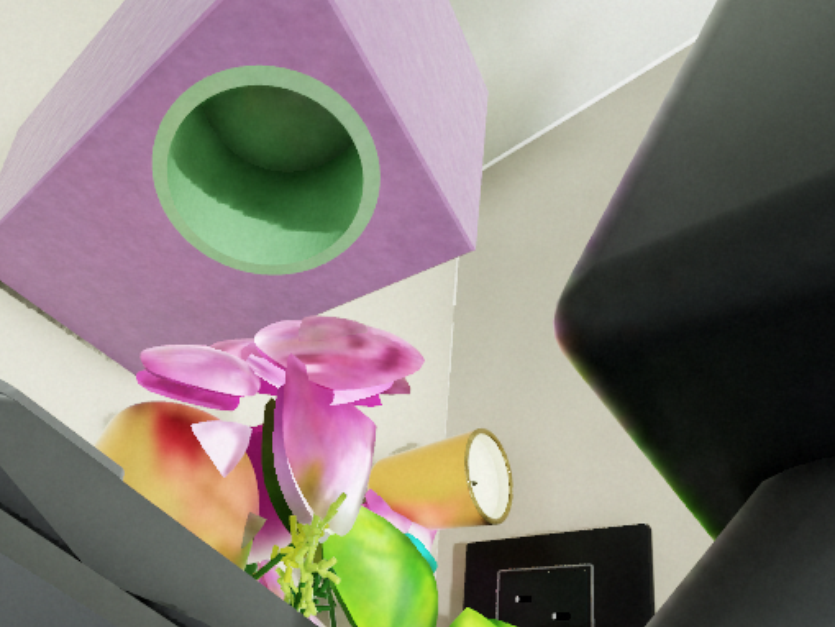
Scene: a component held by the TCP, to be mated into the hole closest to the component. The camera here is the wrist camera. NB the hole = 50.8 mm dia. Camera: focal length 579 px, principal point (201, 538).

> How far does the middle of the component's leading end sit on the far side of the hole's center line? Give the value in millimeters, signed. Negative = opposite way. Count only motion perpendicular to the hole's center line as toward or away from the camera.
30.7
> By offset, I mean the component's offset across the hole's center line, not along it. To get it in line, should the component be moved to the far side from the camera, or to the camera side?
To the camera side, 30.7 mm.
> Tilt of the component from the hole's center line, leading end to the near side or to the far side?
Far side
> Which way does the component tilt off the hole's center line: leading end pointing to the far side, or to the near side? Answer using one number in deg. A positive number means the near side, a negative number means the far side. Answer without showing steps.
-14
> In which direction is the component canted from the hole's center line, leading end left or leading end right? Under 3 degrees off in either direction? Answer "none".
Right
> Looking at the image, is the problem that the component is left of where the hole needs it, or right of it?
It's left of it.
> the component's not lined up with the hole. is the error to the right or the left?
to the left
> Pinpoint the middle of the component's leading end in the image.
(187, 463)
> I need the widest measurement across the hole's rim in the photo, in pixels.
199 px
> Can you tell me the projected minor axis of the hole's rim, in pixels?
177 px
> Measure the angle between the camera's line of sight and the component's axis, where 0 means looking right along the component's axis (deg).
52 degrees
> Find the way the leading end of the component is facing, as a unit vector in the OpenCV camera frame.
[0.32, -0.78, 0.53]
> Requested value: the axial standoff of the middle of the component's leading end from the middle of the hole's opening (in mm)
66.5 mm
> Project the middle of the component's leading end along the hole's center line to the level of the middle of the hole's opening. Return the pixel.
(232, 271)
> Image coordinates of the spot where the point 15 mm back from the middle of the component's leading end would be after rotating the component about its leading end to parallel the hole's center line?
(175, 513)
